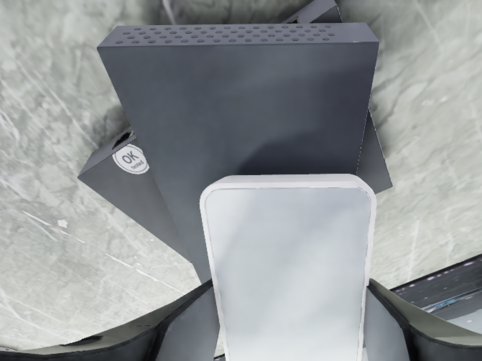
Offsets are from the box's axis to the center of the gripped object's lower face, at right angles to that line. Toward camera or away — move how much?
10.3 mm toward the camera.
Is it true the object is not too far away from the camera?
No
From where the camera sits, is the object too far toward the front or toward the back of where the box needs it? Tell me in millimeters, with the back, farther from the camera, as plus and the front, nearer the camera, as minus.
+10.3 mm
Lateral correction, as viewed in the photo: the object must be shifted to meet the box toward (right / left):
Left
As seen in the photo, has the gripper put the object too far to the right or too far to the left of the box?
It has put it too far to the right.
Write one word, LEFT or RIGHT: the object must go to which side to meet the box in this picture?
LEFT
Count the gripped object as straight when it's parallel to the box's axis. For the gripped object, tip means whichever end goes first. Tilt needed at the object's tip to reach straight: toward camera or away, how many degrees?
Toward, 26°
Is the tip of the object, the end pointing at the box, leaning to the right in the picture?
Yes
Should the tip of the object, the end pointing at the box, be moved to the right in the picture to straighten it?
No
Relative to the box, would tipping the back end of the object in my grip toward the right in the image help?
Yes
